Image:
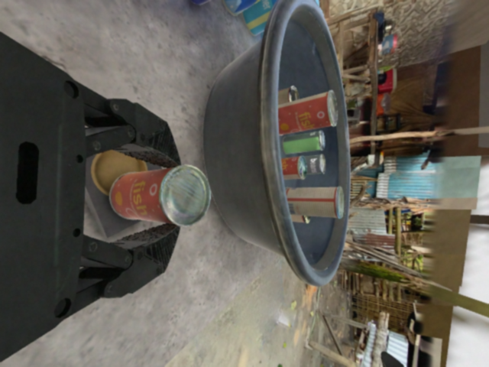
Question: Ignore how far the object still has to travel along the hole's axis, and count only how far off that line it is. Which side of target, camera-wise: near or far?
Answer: Far.
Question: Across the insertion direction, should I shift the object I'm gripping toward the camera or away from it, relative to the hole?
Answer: I should shift it toward the camera.
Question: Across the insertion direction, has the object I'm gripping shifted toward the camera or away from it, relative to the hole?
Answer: It has shifted away from the camera.
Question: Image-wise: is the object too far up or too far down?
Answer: Too far down
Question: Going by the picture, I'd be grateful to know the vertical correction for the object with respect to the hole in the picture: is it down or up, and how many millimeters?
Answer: Up, 26 mm
